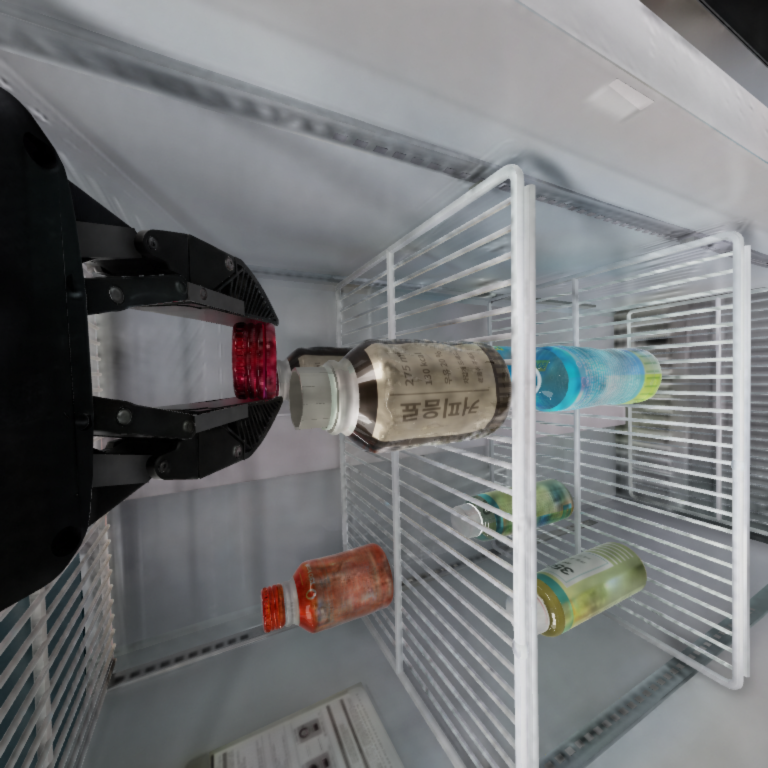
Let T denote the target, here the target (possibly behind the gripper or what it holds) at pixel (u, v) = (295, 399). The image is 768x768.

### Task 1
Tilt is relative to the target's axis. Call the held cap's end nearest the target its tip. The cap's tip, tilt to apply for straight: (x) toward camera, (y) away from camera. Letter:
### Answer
y

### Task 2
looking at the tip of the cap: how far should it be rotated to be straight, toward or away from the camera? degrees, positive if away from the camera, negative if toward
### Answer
+6.1°

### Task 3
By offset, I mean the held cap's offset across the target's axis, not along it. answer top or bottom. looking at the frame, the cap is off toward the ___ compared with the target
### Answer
top

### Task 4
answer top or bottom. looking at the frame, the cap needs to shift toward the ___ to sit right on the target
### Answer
bottom

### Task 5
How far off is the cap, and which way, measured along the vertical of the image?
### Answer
19.7 mm toward the top
